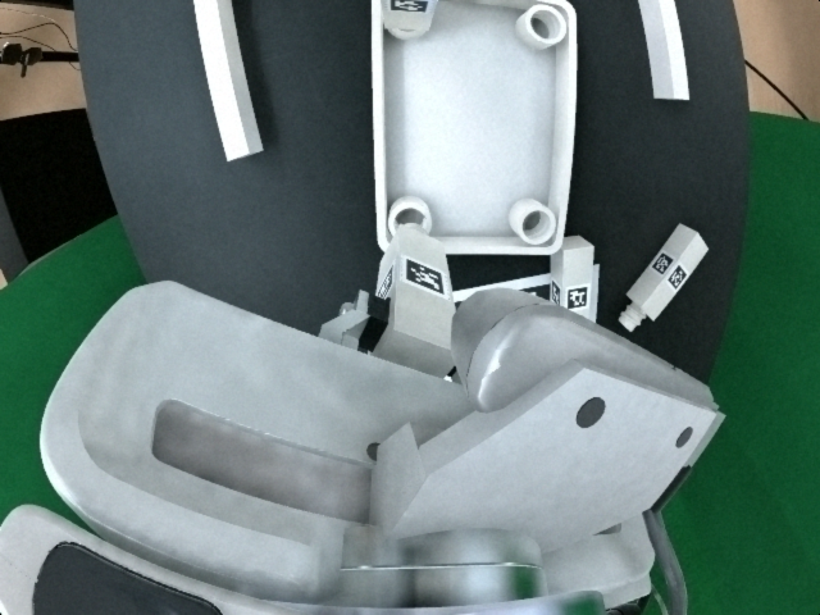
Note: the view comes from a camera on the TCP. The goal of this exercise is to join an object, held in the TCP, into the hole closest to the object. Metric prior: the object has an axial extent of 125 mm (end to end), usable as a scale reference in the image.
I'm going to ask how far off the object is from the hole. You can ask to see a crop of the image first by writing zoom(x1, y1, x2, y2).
zoom(320, 180, 450, 310)
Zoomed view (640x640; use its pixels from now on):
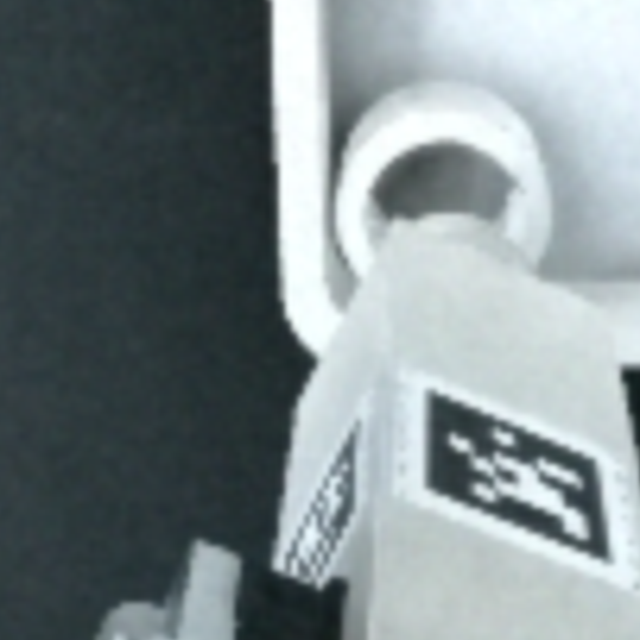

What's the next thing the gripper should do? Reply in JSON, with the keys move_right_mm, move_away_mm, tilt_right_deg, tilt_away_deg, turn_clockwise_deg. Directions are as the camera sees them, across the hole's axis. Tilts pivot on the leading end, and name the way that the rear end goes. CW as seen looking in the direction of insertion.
{"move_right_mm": -0.3, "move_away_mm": -2.9, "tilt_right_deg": 2, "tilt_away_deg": -7, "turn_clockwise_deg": 0}
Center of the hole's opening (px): (443, 218)
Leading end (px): (450, 274)
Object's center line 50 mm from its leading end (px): (451, 452)
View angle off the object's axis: 25 deg
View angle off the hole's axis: 15 deg
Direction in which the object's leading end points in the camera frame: [0.00, -0.59, 0.81]

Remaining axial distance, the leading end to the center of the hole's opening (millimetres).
Hard to tell from this far: probably 9 to 36 mm. A closer look would help.
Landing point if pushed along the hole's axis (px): (446, 236)
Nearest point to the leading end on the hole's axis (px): (446, 255)
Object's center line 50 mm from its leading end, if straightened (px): (461, 402)
